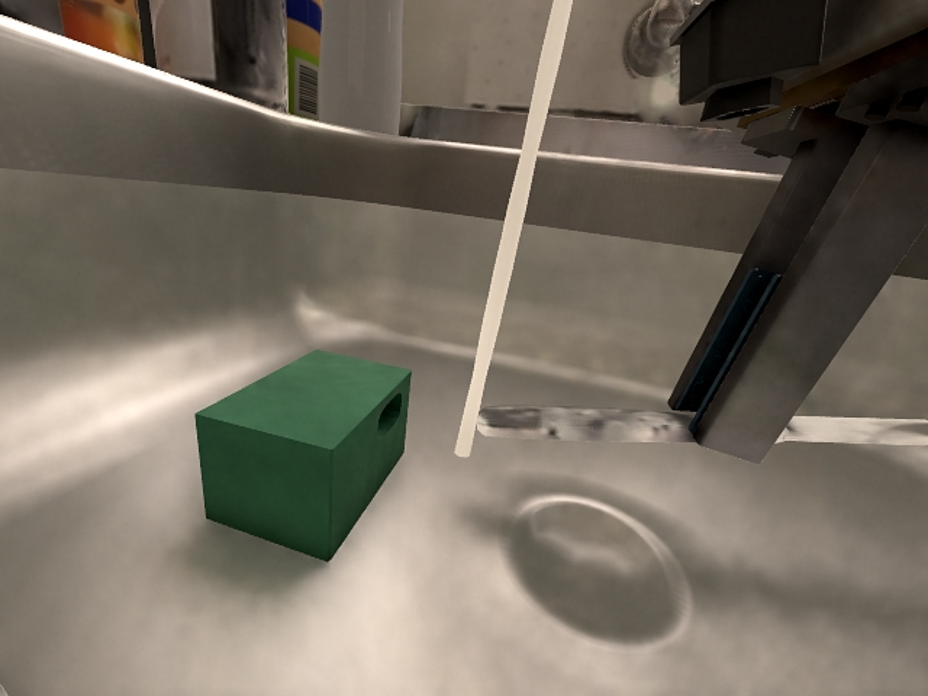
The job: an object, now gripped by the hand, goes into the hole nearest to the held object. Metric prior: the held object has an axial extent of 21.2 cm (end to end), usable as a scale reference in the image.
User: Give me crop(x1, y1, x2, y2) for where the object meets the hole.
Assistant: crop(230, 190, 590, 550)
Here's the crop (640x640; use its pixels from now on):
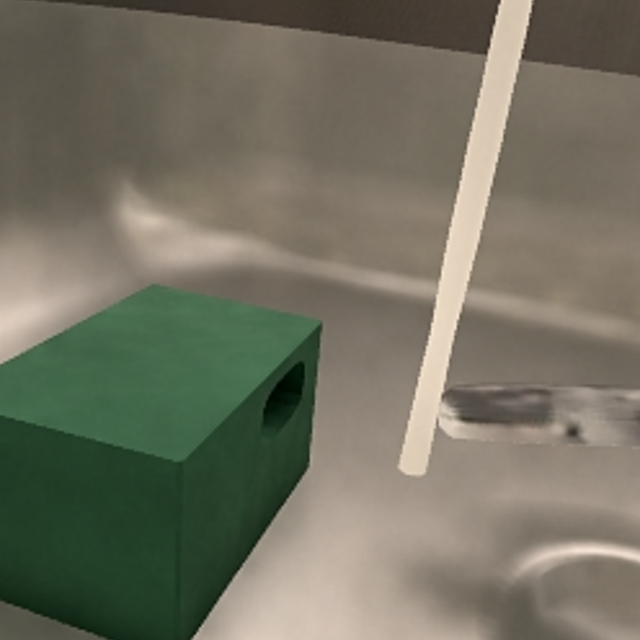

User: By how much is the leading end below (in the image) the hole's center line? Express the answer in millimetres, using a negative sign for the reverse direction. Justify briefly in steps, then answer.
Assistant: Leading end at (440, 409), hole at (284, 401)
Gap along the axis ≈ 29.5 mm
Pushed straight in, it lands at (305, 377)
Its miss has a component of 27.5 px toward the top of the picture
Scale that way ≈ 4.98 px/mm
Offset = 27.5 / 4.98 = 5.5 mm
=> -5.5

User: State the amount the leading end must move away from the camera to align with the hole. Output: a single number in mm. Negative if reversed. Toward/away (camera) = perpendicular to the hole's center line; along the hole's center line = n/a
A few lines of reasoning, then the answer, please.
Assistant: Leading end at (440, 409), hole at (284, 401)
Gap along the axis ≈ 29.5 mm
Pushed straight in, it lands at (305, 377)
Its miss has a component of 14.4 px further from the camera
Scale that way ≈ 1.49 px/mm
Offset = 14.4 / 1.49 = 9.7 mm
=> -9.7

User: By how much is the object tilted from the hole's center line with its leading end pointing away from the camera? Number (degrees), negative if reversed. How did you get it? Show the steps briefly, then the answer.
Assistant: If it were straight, the object would be seen about 84° from end-on
It's seen about 84° from end-on
Its back end leans 84 - 84 = 0°
=> 0

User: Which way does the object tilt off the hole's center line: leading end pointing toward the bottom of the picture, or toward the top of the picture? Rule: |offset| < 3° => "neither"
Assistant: down
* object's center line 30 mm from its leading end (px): (591, 414)
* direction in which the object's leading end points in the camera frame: [-0.99, -0.01, 0.14]
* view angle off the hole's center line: 72°
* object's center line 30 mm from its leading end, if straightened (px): (588, 443)
